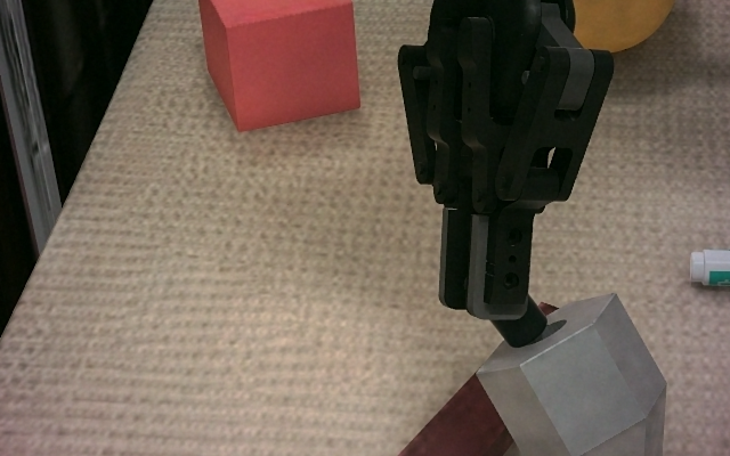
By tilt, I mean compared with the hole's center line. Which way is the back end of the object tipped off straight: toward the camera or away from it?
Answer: The back end is tipped toward the camera.
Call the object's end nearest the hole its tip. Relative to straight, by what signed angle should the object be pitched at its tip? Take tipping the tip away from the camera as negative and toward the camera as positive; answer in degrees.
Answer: +12°
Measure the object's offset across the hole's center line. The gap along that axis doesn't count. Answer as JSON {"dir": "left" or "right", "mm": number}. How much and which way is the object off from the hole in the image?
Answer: {"dir": "left", "mm": 5.2}
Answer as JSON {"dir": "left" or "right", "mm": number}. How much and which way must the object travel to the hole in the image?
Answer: {"dir": "right", "mm": 5.2}
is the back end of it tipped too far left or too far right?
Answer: left
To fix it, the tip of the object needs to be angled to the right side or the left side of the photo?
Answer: It needs to be angled to the left side.
